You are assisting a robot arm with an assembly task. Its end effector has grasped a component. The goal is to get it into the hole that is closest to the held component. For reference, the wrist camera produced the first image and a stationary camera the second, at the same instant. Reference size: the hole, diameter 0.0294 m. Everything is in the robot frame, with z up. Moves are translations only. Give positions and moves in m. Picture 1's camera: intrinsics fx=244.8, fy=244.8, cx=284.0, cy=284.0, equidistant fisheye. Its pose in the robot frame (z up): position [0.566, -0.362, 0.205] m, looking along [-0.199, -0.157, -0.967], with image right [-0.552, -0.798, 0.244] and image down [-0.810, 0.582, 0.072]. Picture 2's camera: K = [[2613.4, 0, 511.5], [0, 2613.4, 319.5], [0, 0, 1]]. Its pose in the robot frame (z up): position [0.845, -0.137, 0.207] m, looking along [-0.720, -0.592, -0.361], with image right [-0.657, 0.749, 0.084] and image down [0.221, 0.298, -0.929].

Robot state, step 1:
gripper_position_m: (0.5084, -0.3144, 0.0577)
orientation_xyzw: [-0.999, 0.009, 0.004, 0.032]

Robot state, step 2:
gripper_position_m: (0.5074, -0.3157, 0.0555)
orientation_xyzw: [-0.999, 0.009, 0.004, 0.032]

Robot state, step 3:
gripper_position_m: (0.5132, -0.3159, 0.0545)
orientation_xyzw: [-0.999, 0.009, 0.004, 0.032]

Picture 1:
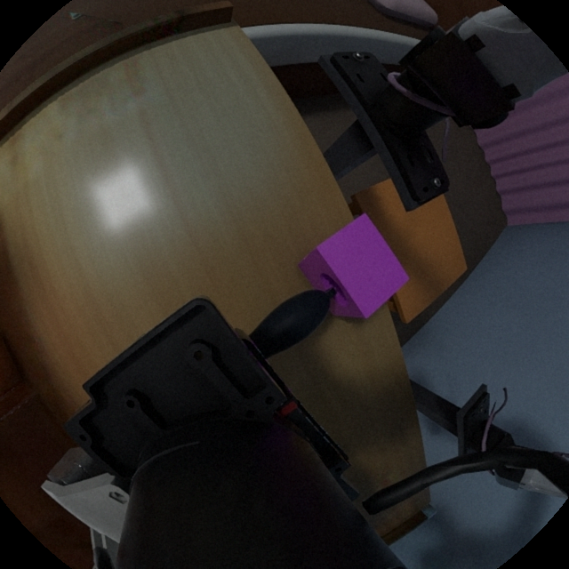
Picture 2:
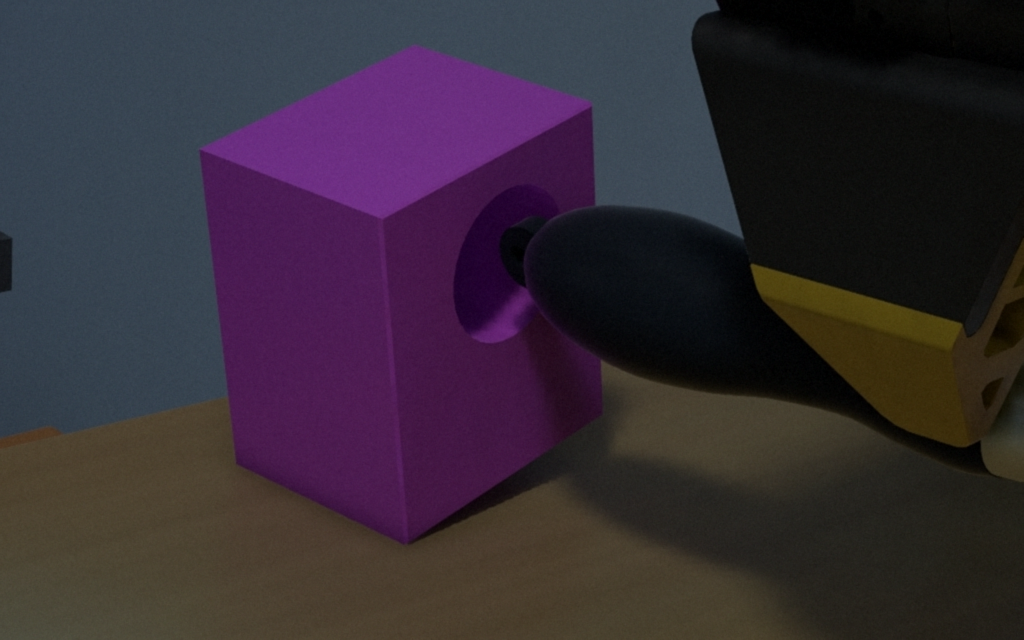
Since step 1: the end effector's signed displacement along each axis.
(0.0048, -0.0015, -0.0032)

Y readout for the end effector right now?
-0.3159
